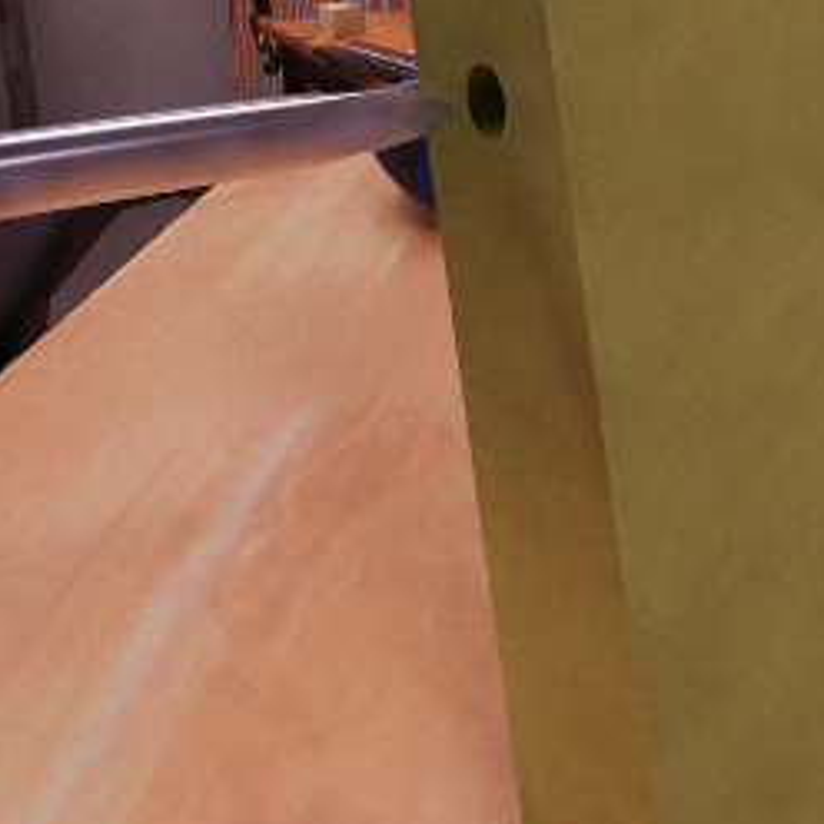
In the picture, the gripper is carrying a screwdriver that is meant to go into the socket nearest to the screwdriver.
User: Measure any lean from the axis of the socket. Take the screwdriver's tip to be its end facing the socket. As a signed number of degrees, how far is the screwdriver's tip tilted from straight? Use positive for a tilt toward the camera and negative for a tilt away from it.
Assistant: -4°
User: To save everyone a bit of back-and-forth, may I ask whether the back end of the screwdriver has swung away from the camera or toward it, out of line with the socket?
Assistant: Toward
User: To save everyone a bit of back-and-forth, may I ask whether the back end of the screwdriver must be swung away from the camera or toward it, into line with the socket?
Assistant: Away
